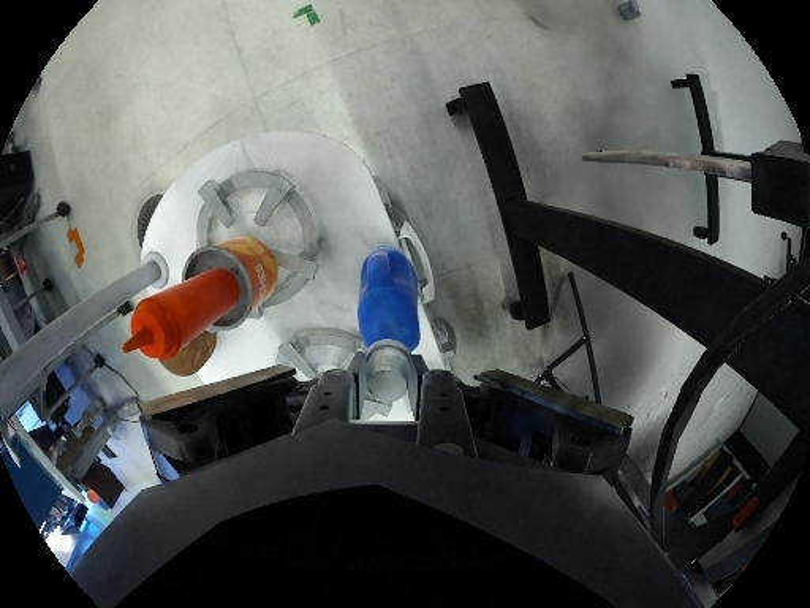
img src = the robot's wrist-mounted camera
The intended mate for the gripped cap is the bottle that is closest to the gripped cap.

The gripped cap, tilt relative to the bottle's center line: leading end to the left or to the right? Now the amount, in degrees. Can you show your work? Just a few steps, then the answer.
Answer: Leading end at (388, 359)
20 mm back along its center line: (387, 381)
If it were straight, that would be at (388, 383)
The difference has a component of 0.8 px to the left
At about 2.1 px/mm, that's 0.8 / 2.1 = 0.4 mm
Its tail end leans asin(0.4 / 20) = 1° that way, so its leading end points to the right
Answer: right, 1 degree
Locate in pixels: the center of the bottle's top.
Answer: (388, 337)
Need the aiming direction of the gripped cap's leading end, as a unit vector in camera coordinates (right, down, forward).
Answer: [-0.03, -0.35, 0.93]
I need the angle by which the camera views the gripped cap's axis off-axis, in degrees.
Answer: 32 degrees
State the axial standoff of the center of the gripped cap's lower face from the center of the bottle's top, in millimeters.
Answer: 23.4 mm
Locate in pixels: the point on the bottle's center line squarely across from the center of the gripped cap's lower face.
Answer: (388, 359)
